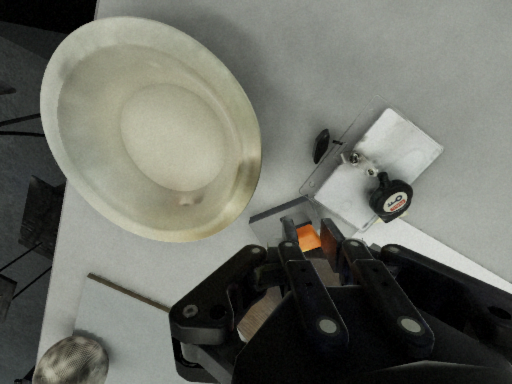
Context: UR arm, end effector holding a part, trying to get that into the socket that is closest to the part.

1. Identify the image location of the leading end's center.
[303, 234]
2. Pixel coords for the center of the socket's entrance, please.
[295, 221]
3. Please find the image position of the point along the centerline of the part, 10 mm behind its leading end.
[304, 242]
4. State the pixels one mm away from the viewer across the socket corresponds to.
1.0
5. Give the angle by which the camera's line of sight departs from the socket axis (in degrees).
33°
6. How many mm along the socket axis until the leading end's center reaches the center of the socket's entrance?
20 mm
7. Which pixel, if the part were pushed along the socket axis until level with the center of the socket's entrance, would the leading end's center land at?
[301, 220]
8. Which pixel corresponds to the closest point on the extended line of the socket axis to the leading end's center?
[296, 235]
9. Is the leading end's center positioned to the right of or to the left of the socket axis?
right
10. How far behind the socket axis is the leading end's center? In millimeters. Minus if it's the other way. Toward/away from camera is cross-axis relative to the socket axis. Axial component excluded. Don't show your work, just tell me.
-1
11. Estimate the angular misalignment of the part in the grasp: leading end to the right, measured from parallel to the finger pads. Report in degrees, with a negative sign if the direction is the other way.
4
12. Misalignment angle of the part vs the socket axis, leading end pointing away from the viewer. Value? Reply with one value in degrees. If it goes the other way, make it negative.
-1
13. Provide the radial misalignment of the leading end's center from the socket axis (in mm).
5 mm
